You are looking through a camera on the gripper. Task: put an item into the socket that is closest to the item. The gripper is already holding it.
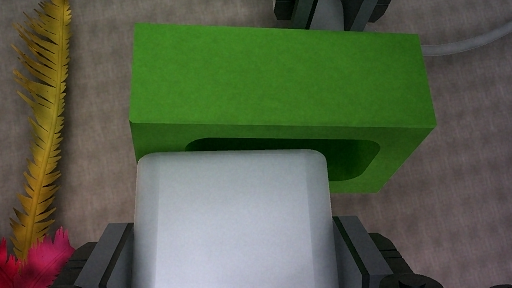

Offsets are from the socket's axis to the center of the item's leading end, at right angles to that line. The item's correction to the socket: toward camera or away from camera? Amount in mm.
Toward camera, 2.6 mm.
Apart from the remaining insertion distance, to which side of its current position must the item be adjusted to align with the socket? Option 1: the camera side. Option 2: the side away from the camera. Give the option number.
1
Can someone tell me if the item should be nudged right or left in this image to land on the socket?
It should be nudged right.
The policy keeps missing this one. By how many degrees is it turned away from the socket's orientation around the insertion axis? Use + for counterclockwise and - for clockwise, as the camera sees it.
4.9°
